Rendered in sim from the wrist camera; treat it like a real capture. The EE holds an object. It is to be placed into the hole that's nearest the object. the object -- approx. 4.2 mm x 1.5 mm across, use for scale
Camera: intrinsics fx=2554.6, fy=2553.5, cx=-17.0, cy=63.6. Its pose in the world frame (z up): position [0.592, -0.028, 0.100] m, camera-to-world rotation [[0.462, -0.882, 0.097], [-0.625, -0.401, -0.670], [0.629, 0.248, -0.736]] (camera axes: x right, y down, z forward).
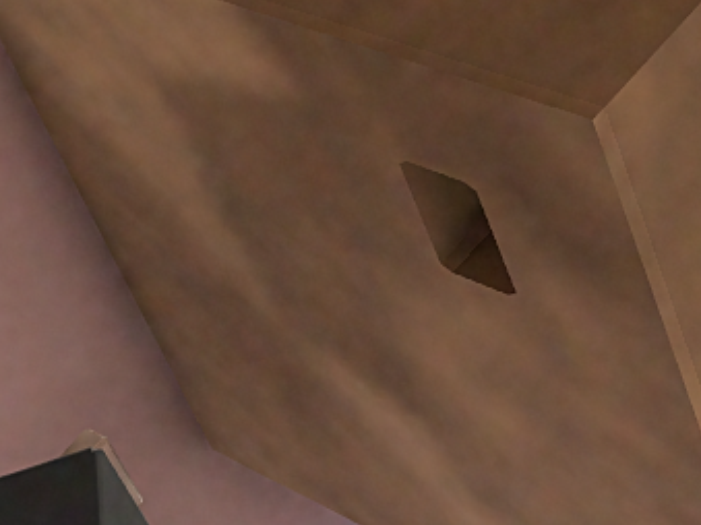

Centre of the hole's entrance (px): [457, 228]
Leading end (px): [115, 463]
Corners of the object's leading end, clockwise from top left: [84, 424], [108, 435], [147, 502], [123, 490]
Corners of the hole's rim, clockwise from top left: [396, 157], [474, 185], [518, 298], [442, 268]
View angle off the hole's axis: 64°
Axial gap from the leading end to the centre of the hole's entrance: 18.9 mm
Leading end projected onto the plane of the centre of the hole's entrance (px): [396, 168]

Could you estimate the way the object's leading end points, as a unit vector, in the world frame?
[0.91, -0.41, -0.02]

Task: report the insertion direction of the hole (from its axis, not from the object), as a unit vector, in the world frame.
[0.91, -0.41, 0.00]

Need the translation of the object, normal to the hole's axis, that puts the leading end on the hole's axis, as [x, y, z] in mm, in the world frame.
[-1.1, -2.5, 2.6]

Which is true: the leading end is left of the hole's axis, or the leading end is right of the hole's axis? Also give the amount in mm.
3.8 mm left
